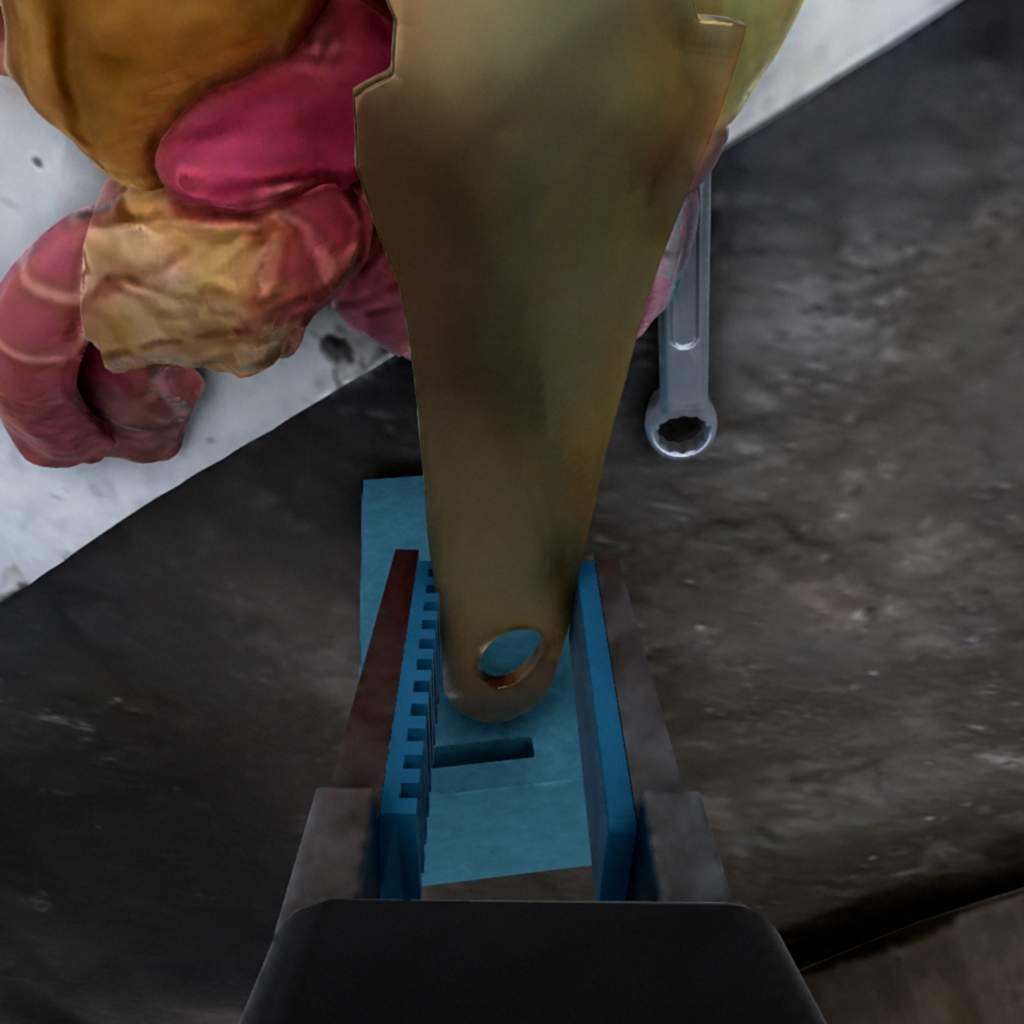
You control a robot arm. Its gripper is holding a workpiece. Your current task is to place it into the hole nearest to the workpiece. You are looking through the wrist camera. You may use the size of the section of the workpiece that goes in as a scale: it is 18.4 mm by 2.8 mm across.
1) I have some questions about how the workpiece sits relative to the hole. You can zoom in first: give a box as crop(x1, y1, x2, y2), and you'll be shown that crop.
crop(230, 330, 740, 840)
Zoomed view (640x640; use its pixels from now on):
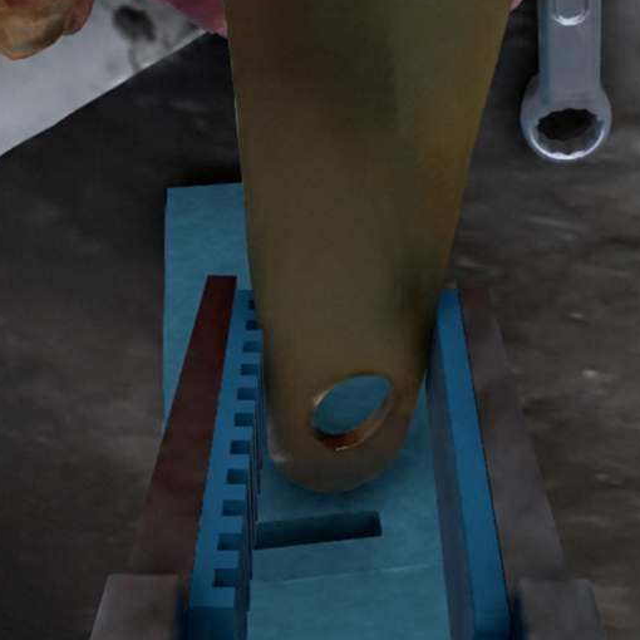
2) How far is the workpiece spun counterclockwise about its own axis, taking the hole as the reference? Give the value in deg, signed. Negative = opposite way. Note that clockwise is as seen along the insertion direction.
1
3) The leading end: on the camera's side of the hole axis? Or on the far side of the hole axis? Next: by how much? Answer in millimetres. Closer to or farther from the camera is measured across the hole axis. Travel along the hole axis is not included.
2.1 mm to the far side
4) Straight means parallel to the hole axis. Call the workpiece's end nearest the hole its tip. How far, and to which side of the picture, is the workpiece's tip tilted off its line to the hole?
2° to the left
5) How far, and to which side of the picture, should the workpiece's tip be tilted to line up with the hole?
2° to the right
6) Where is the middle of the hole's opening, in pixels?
[311, 530]
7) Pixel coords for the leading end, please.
[334, 485]
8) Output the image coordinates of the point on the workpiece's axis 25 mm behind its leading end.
[339, 367]
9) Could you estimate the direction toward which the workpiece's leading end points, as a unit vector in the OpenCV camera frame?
[-0.04, 0.74, 0.67]
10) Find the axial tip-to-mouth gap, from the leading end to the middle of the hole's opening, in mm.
7.7
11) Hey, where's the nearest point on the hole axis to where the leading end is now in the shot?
[309, 499]
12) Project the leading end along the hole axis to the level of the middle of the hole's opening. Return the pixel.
[335, 516]
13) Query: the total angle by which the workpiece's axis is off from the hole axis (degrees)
2
